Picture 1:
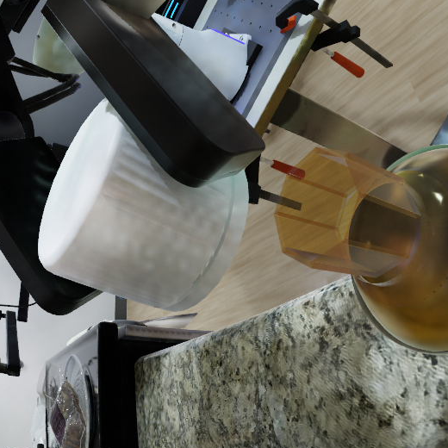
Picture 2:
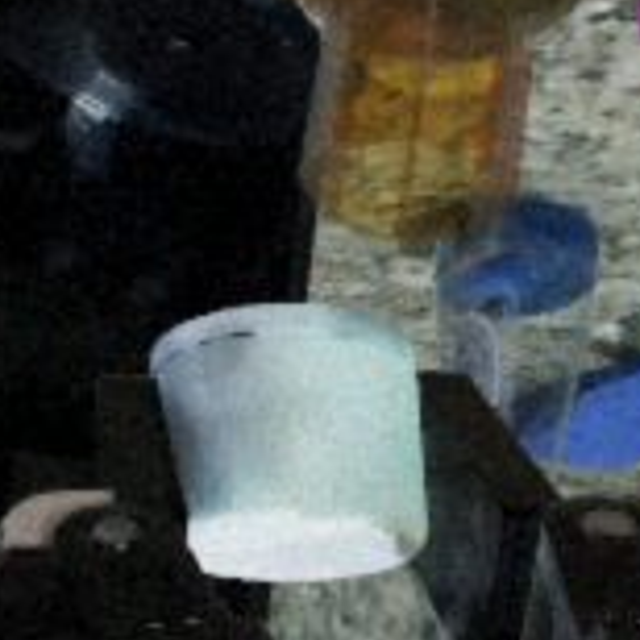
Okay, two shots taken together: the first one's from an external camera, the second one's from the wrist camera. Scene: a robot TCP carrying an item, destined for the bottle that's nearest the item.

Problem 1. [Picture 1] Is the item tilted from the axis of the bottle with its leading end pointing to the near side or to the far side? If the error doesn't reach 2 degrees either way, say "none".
far side
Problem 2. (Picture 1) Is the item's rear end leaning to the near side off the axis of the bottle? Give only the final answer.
yes
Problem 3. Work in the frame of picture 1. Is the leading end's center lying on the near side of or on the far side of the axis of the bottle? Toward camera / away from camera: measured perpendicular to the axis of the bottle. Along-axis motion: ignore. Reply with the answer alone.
far side
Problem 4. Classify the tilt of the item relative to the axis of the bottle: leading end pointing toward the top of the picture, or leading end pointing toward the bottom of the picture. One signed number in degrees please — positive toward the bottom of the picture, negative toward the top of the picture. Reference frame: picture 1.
9
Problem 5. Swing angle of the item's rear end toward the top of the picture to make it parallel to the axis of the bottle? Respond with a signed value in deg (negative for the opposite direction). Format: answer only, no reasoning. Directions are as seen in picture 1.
-9
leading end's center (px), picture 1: (190, 229)
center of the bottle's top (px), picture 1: (314, 205)
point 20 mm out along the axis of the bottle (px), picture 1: (236, 181)
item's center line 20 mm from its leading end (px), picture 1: (95, 188)
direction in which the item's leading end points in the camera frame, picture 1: [0.71, 0.38, 0.59]
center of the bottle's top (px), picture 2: (404, 191)
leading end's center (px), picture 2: (280, 355)
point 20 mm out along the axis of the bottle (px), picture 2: (383, 335)
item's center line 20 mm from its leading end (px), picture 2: (283, 512)
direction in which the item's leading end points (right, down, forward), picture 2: [0.05, -0.92, 0.38]
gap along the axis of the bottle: 24.2 mm
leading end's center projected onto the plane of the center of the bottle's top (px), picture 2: (310, 184)
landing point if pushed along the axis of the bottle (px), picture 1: (287, 249)
